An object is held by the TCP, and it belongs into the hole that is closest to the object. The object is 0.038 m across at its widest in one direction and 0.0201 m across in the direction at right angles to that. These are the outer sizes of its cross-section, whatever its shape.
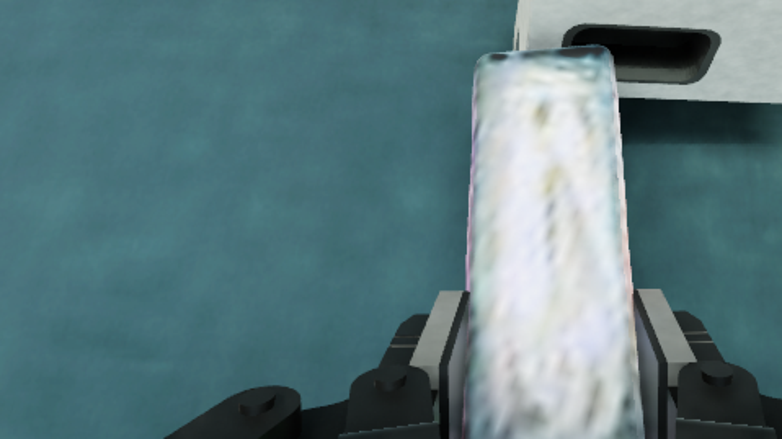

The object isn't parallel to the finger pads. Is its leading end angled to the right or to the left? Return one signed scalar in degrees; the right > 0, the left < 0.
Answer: -1

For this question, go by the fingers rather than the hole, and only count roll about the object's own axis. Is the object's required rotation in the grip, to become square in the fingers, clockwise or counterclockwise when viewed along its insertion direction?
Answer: Clockwise

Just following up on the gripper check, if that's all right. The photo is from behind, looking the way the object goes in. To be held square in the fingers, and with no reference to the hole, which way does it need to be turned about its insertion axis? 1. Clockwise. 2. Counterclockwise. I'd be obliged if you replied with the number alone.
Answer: 1

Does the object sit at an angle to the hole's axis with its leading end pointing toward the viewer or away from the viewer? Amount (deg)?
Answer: toward, 3 degrees

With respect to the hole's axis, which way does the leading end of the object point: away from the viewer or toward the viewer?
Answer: toward

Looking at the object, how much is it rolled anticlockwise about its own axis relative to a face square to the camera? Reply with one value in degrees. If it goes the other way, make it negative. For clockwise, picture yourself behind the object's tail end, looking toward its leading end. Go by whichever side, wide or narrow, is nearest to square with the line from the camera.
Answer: 6

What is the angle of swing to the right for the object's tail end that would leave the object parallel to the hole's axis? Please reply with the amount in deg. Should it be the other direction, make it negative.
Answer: 1

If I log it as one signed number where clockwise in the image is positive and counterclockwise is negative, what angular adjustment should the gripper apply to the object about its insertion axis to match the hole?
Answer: 13°

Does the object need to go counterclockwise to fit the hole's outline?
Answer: No

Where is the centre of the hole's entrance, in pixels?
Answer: (637, 55)

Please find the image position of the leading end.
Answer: (544, 63)

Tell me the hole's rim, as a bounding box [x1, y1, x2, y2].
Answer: [564, 26, 715, 82]

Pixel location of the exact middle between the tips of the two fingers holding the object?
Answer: (550, 344)

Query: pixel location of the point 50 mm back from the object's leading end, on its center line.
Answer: (549, 229)

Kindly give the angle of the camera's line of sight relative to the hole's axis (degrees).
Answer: 49 degrees

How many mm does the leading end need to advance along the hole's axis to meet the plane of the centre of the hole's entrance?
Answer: 1 mm

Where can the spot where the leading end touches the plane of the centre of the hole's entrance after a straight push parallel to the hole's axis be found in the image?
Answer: (544, 59)
